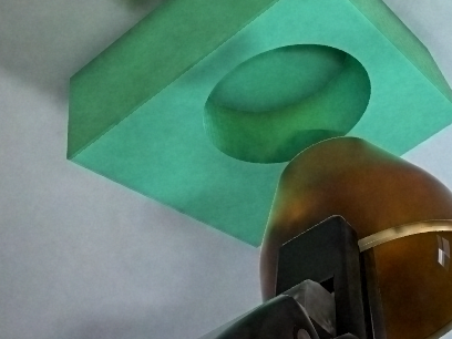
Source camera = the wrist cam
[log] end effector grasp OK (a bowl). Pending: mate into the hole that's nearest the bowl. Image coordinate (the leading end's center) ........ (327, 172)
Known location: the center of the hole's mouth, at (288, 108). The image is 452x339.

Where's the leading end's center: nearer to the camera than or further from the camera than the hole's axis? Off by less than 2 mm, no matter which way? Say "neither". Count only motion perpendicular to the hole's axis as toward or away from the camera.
neither
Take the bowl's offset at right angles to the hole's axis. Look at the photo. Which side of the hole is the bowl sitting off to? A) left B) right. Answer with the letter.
B
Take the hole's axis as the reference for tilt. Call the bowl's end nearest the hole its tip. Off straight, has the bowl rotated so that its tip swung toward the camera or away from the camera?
Away from the camera
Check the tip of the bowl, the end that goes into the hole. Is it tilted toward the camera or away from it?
Away from it
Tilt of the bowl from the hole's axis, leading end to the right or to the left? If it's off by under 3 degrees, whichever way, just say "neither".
left
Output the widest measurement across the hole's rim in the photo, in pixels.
173
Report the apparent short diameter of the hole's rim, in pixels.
112
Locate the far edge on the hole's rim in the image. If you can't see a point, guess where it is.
(305, 157)
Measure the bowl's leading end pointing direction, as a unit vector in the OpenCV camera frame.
[-0.29, -0.58, 0.76]
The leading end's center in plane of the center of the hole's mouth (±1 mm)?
no
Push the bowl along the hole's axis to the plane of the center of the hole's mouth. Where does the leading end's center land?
(304, 101)
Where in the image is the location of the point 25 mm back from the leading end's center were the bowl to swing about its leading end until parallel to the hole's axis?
(349, 235)
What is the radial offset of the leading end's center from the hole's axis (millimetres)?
7
